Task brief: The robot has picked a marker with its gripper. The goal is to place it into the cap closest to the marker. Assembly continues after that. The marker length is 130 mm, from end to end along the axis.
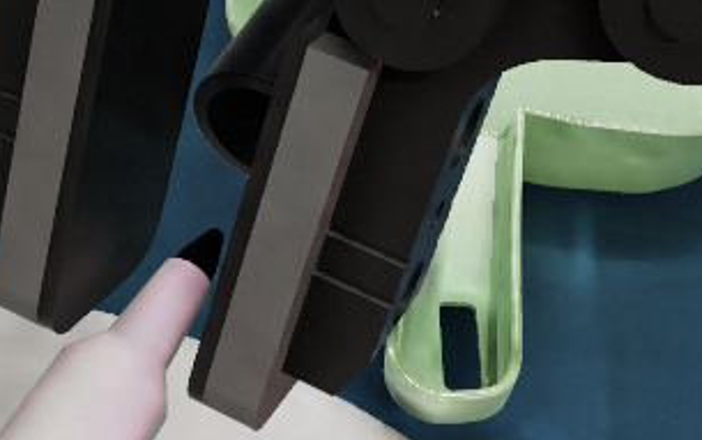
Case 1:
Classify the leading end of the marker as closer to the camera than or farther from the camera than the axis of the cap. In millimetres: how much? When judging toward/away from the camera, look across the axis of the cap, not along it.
6.0 mm farther
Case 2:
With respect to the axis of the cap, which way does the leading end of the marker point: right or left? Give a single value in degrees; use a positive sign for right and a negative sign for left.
+1
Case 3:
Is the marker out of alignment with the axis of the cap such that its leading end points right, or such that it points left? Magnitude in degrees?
1° right
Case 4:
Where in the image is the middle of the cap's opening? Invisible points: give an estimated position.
[262, 134]
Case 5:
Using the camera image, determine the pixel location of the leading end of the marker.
[217, 233]
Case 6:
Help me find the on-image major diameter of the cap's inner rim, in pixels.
125
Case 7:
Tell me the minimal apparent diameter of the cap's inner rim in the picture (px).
72
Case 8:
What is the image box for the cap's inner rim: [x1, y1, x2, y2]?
[206, 87, 319, 179]
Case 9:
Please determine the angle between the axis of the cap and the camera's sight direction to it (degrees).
55
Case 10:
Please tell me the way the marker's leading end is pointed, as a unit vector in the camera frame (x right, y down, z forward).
[0.51, -0.67, 0.54]
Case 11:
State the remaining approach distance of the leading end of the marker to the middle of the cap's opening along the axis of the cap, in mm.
8.8 mm
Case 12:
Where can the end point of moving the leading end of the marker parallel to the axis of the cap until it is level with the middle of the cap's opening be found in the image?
[257, 172]
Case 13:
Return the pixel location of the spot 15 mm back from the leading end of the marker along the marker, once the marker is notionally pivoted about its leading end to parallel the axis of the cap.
[142, 348]
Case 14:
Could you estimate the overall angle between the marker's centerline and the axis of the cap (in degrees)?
1
